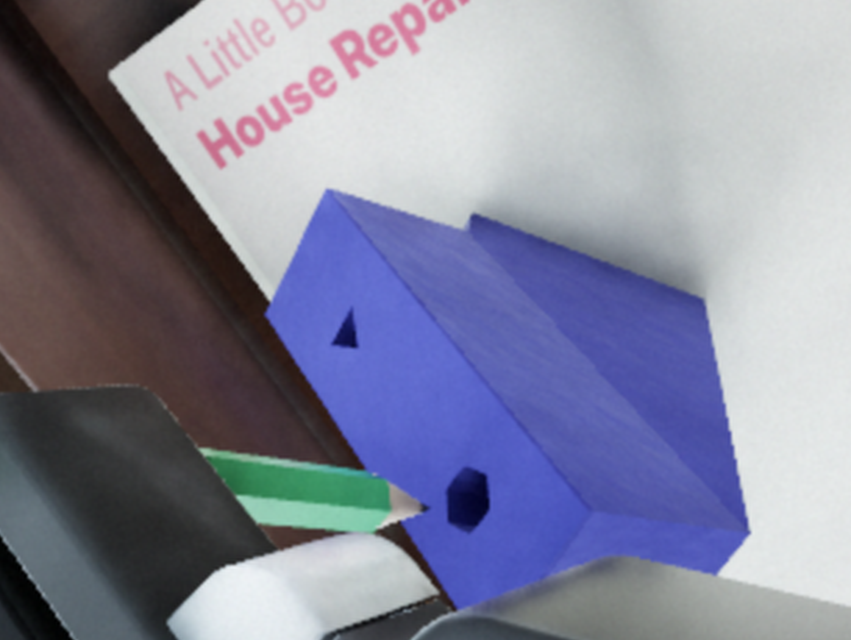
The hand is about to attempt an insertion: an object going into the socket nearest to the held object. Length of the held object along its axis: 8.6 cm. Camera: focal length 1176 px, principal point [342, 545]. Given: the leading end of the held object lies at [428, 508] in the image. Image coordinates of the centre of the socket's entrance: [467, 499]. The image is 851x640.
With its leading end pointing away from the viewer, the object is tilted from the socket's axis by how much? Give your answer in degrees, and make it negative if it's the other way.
10

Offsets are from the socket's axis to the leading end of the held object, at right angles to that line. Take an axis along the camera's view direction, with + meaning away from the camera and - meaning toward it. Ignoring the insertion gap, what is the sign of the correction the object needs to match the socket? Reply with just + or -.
-

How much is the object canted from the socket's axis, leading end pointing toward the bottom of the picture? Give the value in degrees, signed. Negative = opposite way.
0
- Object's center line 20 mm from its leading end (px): [319, 496]
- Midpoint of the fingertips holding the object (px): [28, 456]
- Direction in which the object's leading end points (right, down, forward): [0.70, 0.05, 0.71]
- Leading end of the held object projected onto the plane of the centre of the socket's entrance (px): [436, 509]
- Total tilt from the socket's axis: 10 degrees
